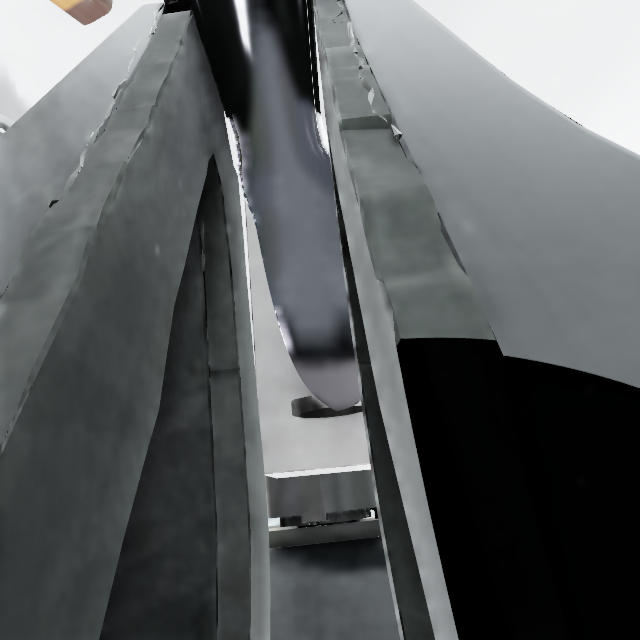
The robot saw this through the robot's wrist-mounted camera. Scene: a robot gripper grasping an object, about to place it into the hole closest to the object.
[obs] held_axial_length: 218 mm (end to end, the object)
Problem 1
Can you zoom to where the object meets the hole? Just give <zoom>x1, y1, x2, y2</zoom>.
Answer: <zoom>230, 310, 430, 510</zoom>
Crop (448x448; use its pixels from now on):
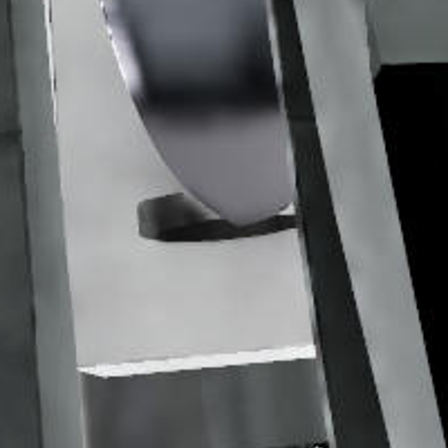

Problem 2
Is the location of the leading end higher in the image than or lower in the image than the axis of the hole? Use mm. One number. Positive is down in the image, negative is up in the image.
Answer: 1.2

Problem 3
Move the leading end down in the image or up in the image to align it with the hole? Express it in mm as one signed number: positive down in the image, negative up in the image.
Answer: -1.2

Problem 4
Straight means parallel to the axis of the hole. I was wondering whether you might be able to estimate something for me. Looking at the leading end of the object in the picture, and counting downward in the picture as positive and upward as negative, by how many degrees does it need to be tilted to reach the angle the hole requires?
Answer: -8°

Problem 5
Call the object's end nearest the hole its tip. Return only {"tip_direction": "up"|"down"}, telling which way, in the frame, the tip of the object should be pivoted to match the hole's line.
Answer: {"tip_direction": "up"}

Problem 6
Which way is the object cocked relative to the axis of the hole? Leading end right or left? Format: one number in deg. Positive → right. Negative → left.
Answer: 1

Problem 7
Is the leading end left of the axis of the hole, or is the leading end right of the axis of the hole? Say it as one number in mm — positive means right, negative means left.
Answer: 2.5

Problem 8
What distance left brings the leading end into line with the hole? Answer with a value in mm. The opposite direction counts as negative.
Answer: 2.5
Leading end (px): (249, 221)
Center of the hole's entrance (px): (227, 212)
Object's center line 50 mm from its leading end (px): (226, 66)
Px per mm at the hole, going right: 8.5

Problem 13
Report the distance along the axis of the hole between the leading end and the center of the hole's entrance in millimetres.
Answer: Hard to tell when looking along the axis: roughly 0 to 14 mm. A side view would settle it.
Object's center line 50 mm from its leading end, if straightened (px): (233, 142)
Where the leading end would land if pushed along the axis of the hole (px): (249, 222)
